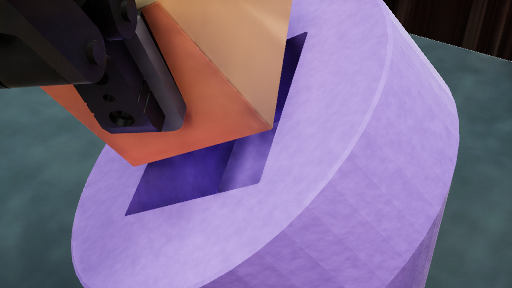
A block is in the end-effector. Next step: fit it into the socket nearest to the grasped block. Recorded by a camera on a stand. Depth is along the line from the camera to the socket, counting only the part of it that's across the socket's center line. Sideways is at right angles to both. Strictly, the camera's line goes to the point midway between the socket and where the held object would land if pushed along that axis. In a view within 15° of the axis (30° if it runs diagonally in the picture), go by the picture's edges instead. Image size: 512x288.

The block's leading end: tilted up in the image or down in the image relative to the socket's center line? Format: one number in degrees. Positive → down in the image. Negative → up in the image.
-0.5
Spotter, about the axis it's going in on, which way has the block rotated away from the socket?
Counterclockwise
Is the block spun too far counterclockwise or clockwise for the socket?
Counterclockwise
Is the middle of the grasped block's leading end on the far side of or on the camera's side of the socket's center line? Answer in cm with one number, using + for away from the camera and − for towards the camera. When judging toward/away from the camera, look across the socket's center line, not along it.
0.78
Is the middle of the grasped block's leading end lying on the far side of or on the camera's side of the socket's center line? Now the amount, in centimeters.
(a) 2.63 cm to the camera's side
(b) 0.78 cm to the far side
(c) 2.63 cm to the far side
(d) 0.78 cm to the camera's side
b
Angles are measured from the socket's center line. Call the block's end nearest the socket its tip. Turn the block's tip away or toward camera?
toward
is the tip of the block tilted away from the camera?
yes
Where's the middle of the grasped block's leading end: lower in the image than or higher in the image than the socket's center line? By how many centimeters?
higher, 0.95 cm
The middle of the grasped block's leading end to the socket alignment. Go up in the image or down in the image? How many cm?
down, 0.95 cm
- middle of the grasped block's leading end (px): (215, 79)
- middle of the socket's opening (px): (216, 125)
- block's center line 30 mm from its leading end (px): (150, 14)
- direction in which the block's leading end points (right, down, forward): [0.56, 0.54, 0.62]
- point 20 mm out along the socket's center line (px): (170, 81)
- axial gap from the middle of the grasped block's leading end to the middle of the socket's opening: 0.71 cm
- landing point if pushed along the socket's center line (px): (229, 94)
